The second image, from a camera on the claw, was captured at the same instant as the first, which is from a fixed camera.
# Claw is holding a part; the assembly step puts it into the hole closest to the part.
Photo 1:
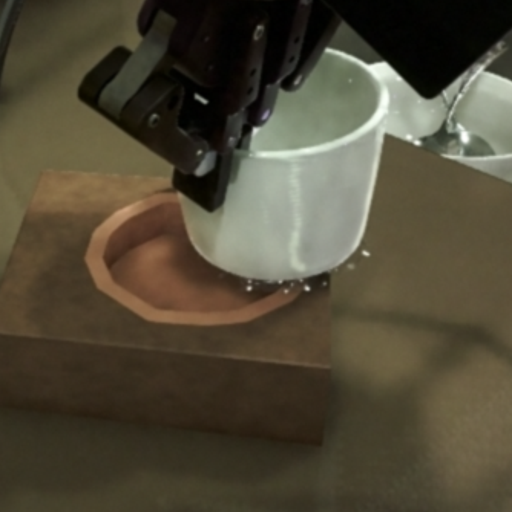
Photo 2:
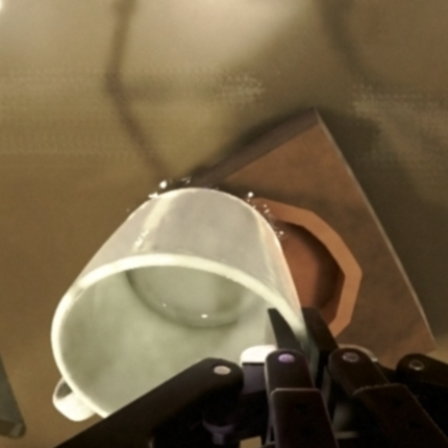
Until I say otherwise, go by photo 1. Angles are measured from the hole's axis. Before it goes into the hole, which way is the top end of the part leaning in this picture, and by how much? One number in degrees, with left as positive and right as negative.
4°
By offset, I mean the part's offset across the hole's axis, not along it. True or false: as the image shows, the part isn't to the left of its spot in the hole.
True
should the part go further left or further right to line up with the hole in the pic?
further left
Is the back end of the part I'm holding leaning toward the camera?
Yes.
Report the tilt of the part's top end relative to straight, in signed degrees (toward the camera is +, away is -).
+2°
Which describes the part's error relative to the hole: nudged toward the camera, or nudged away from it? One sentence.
It's nudged away from the camera.
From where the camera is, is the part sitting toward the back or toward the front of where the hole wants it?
back
